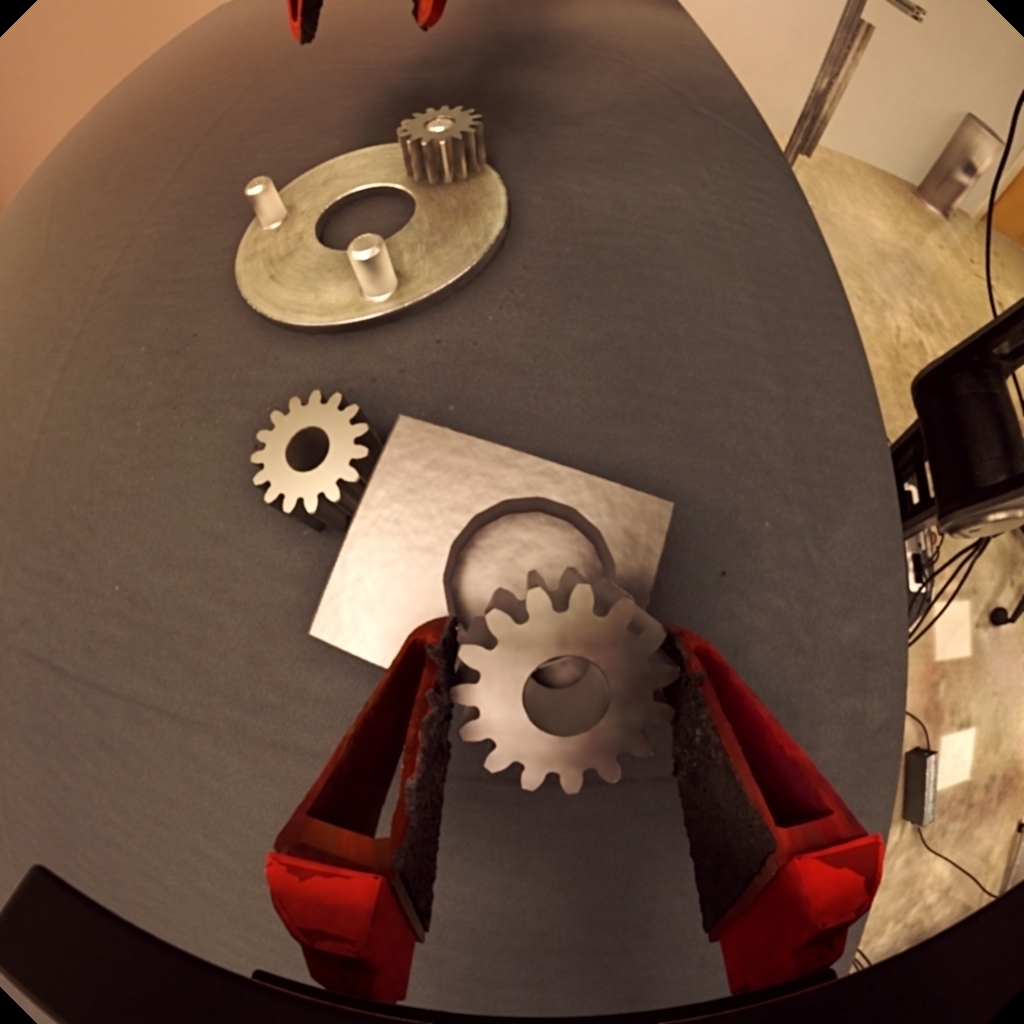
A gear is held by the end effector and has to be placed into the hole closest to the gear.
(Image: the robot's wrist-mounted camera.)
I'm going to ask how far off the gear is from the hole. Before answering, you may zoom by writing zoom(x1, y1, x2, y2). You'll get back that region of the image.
zoom(360, 410, 820, 870)
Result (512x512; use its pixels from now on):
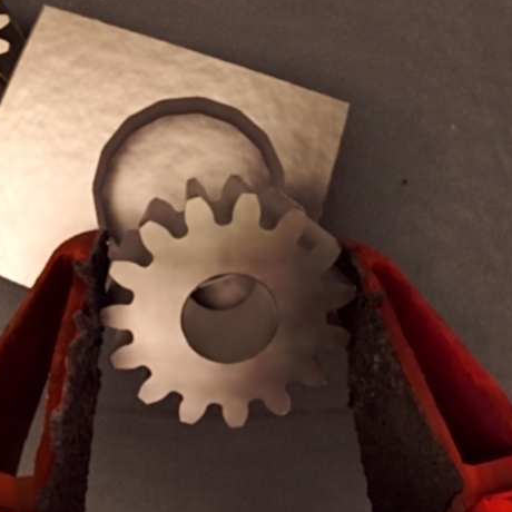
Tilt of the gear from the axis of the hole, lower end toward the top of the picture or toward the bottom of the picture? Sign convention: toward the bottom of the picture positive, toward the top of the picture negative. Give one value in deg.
-14
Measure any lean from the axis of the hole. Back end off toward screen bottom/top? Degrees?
Toward screen bottom, 14°
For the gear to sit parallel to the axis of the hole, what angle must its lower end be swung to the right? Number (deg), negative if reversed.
-1
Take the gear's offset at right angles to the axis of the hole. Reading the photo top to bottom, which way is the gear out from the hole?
Toward the bottom
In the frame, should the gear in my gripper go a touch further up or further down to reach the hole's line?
up
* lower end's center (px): (220, 275)
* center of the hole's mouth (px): (189, 189)
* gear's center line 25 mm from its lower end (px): (230, 319)
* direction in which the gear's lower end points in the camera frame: [0.03, 0.01, 1.00]
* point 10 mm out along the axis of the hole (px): (189, 183)
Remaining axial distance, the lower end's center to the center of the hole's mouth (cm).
Can't tell exactly from nearly end-on: roughly 0.00 to 1.10 cm. A side view would help.
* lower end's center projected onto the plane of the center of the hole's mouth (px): (218, 274)
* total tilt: 14°
